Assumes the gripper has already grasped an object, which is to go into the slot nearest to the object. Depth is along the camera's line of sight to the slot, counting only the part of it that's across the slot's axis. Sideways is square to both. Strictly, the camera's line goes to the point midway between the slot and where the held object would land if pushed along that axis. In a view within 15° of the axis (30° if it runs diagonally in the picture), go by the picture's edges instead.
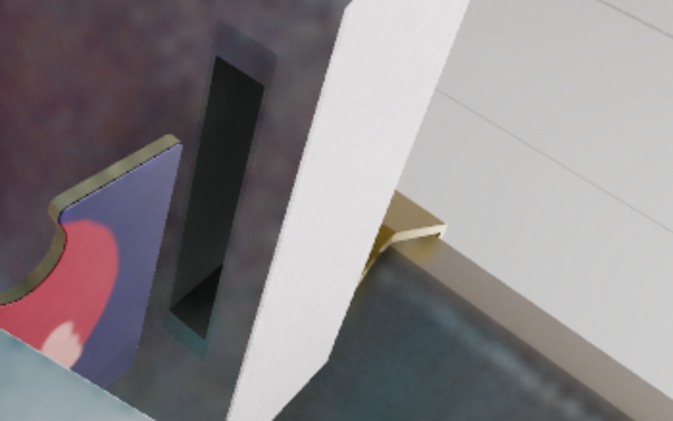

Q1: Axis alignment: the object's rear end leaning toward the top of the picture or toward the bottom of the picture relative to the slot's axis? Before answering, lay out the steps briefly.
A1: Leading end at (150, 262)
10 mm back along its center line: (92, 300)
If it were straight, that would be at (96, 306)
The difference has a component of 6.6 px toward the top of the picture
At about 8.16 px/mm, that's 6.6 / 8.16 = 0.8 mm
Its rear end leans asin(0.8 / 10) = 5° that way, so its leading end points toward the bottom of the picture
So: up
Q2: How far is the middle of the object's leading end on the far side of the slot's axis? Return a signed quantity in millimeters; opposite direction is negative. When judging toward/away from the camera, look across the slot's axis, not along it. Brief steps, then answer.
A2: Leading end at (150, 262), slot at (209, 214)
Gap along the axis ≈ 9.5 mm
Pushed straight in, it lands at (198, 224)
Its miss has a component of 14.9 px to the far side
Scale that way ≈ 4.17 px/mm
Offset = 14.9 / 4.17 = 3.6 mm
So: 3.6
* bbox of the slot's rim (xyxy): [169, 54, 265, 340]
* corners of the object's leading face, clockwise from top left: (172, 131), (184, 141), (133, 366), (124, 356)
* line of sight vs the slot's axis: 56°
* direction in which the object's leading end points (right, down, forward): [0.73, -0.37, 0.58]
